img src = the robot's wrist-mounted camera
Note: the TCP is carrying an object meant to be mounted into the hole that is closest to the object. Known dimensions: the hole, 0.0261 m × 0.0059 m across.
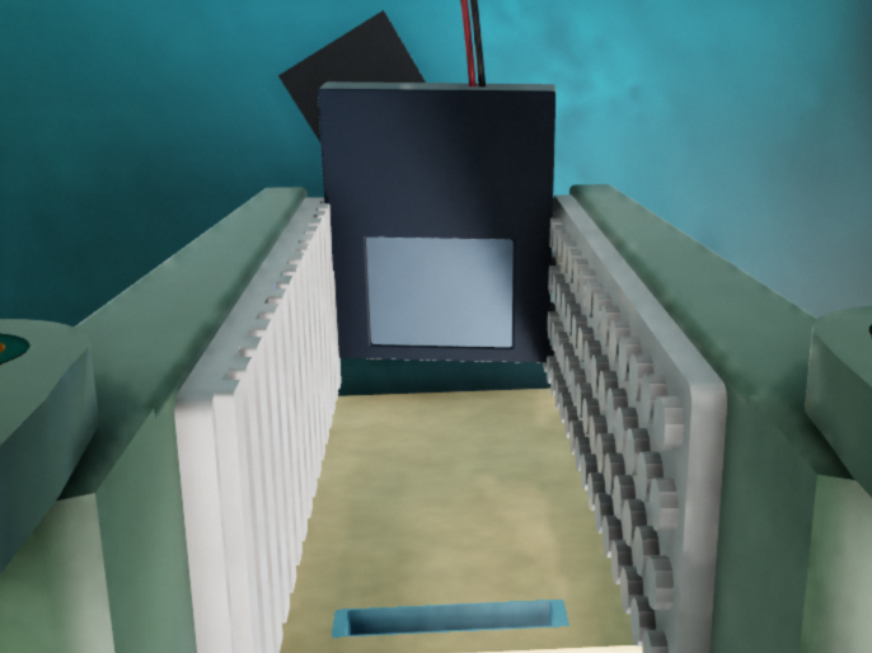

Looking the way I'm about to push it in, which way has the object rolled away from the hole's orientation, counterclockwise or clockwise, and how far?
Clockwise, 7°.
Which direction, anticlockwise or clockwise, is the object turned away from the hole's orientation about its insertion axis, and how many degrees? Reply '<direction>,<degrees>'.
clockwise,7
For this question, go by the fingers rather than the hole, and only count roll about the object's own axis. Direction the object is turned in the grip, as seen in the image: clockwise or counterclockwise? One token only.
clockwise
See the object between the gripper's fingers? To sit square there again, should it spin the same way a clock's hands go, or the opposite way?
It should spin the opposite way to a clock's hands, by 6°.
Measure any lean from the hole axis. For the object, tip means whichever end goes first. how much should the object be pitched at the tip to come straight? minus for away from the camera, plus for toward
+7°
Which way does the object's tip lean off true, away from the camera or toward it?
Away
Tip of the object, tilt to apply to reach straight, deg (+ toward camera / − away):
7°
